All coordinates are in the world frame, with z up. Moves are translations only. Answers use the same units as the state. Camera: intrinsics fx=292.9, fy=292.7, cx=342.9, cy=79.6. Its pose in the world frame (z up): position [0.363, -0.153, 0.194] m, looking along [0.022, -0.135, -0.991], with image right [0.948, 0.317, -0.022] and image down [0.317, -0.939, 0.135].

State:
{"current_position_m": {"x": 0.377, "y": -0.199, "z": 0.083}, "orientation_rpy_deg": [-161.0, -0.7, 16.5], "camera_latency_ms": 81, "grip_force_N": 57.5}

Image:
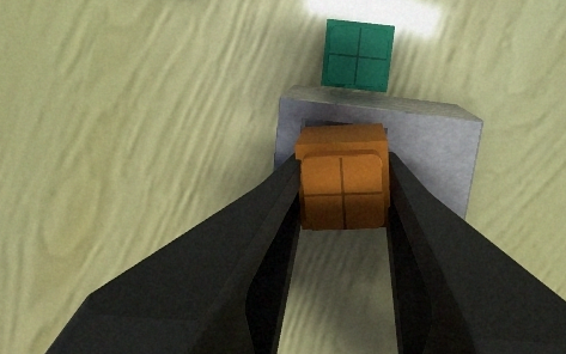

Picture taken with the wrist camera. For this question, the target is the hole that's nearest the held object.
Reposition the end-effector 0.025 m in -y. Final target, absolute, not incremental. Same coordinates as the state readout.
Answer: {"x": 0.377, "y": -0.224, "z": 0.083}
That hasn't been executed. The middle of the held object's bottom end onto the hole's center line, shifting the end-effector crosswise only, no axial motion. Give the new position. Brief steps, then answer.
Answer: Now at {"x": 0.377, "y": -0.199, "z": 0.083}
Move by {"x": -0.002, "y": -0.002, "z": 0.000}
x: 0.377 - 0.002 = 0.375
y: -0.199 - 0.002 = -0.201
z: 0.083 + 0.000 = 0.083
=> {"x": 0.375, "y": -0.201, "z": 0.083}
